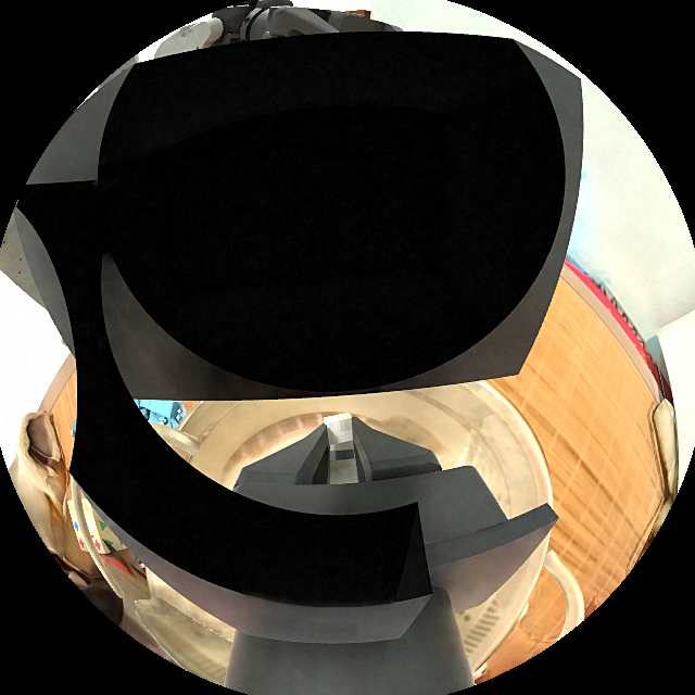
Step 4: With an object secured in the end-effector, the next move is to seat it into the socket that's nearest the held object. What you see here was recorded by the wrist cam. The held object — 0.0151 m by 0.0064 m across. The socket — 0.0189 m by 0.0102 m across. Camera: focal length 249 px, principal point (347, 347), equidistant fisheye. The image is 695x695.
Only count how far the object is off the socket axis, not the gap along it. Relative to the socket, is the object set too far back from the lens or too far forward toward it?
Too far forward toward the lens, 8.2 mm.
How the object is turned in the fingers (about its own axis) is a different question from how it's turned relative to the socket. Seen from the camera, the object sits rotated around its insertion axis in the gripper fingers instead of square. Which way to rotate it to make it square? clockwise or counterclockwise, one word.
clockwise
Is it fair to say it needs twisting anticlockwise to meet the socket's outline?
No
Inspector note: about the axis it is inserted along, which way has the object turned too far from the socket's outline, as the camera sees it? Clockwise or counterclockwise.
counterclockwise
